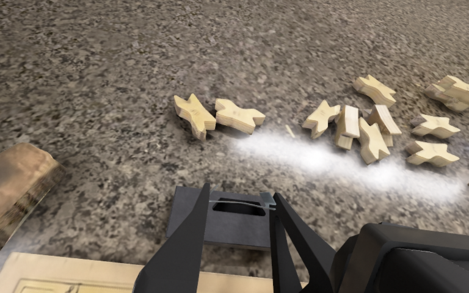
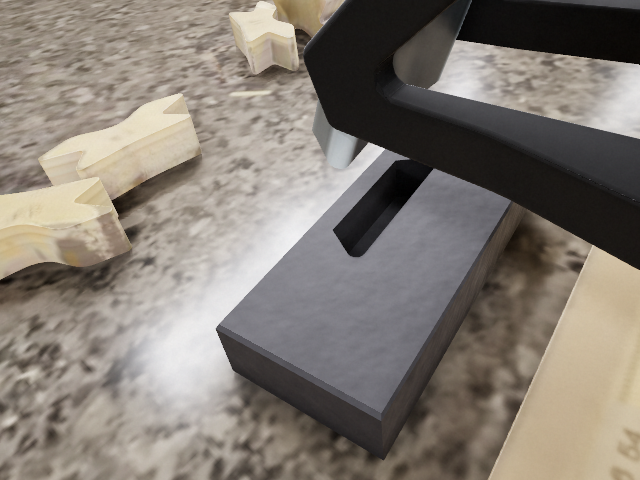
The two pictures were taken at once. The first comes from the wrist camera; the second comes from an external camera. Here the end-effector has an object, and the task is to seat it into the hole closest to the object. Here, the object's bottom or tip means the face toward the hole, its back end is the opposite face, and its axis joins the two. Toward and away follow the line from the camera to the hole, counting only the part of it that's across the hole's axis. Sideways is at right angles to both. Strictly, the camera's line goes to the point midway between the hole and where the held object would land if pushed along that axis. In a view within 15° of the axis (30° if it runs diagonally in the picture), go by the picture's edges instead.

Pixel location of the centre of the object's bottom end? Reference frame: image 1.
[236, 197]

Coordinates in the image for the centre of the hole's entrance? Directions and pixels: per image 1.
[239, 206]

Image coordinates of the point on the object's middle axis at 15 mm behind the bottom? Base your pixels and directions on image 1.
[240, 197]

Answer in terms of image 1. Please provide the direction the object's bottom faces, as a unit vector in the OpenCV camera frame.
[-0.18, 0.22, 0.96]

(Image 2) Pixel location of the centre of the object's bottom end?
[376, 106]

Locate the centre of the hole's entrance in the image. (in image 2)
[384, 198]

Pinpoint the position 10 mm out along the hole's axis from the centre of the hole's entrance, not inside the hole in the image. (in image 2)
[383, 169]

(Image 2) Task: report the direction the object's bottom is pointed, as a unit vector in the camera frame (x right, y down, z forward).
[-0.17, 0.62, 0.77]

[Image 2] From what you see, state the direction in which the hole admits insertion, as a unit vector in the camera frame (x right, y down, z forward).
[0.11, 0.72, 0.68]

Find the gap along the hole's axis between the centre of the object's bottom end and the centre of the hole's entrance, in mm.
33 mm

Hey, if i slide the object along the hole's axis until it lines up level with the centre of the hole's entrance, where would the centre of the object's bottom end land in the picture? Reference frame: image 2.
[381, 219]

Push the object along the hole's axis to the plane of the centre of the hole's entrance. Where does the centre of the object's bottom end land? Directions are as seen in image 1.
[230, 209]

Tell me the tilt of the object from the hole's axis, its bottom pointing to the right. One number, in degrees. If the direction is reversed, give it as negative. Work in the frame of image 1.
-10

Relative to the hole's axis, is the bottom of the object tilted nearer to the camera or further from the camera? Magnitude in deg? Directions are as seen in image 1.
further, 15 deg

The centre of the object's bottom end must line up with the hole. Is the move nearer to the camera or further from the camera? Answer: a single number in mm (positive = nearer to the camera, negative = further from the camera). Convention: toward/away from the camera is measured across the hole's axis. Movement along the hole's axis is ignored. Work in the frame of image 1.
-7

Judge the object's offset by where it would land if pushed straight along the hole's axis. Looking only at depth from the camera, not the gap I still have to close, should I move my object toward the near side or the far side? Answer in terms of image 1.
Toward the far side.

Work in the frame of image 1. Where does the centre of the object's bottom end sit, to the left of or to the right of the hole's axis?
left

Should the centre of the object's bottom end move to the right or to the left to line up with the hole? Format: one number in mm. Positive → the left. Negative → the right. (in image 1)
-6

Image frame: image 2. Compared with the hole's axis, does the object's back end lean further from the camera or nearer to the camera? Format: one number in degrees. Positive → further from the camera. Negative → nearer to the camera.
-7

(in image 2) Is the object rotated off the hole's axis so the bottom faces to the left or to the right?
left

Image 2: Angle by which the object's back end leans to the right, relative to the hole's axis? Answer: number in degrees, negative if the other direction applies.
17
